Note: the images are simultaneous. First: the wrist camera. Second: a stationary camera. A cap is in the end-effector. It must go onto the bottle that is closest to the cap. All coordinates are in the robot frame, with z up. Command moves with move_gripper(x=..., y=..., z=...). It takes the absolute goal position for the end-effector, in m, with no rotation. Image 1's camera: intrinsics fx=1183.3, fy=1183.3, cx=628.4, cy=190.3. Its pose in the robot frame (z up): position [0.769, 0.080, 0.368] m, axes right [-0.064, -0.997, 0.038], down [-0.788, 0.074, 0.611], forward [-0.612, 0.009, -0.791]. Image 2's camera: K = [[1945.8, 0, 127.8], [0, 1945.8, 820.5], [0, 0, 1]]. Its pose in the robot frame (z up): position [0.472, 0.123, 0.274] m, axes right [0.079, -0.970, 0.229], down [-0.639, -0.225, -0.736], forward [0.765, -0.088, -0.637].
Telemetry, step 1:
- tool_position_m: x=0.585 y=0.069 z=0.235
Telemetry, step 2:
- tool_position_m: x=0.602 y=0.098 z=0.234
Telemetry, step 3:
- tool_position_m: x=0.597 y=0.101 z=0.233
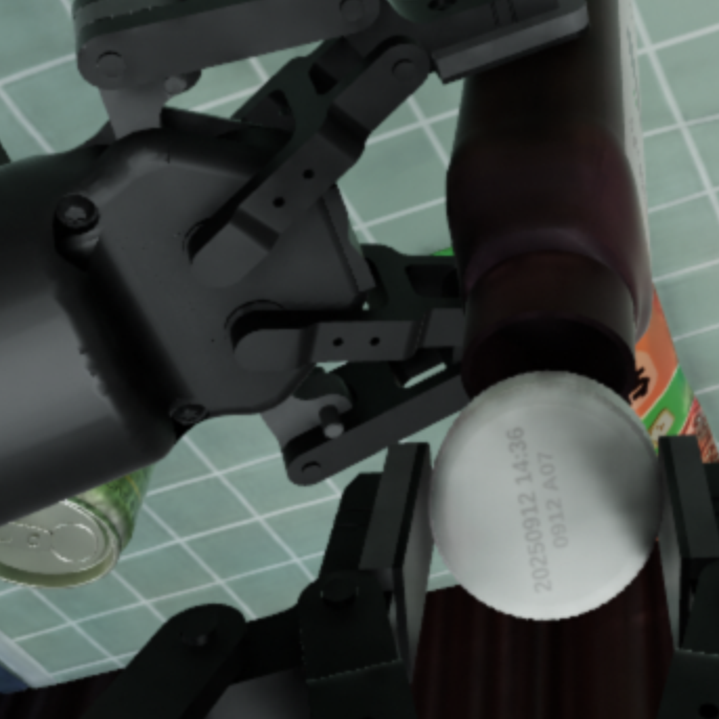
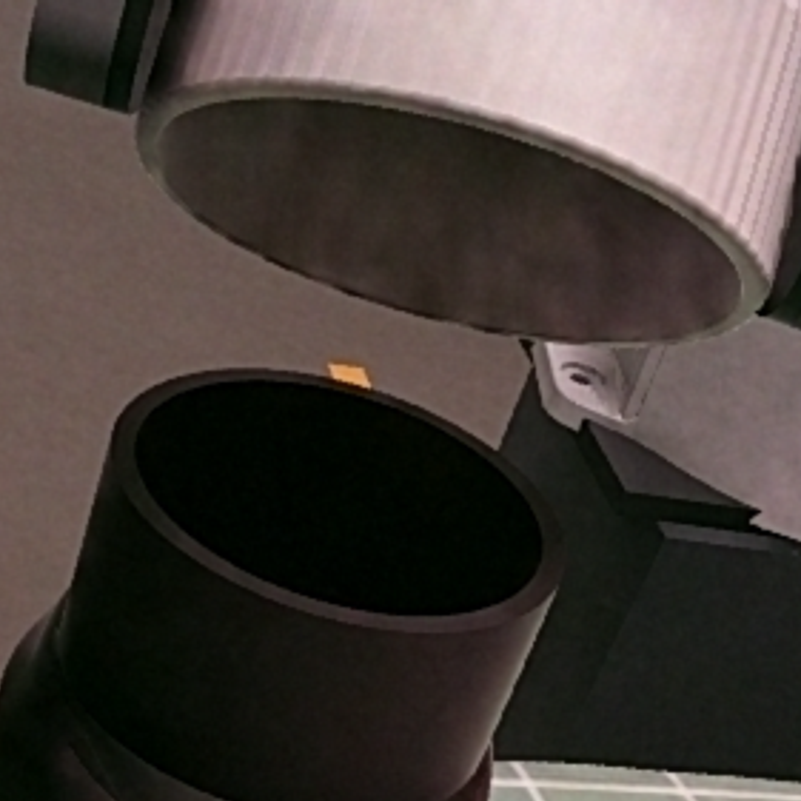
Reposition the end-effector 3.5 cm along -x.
move_gripper(x=0.562, y=0.101, z=0.233)
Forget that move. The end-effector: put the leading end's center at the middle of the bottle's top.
move_gripper(x=0.602, y=0.101, z=0.211)
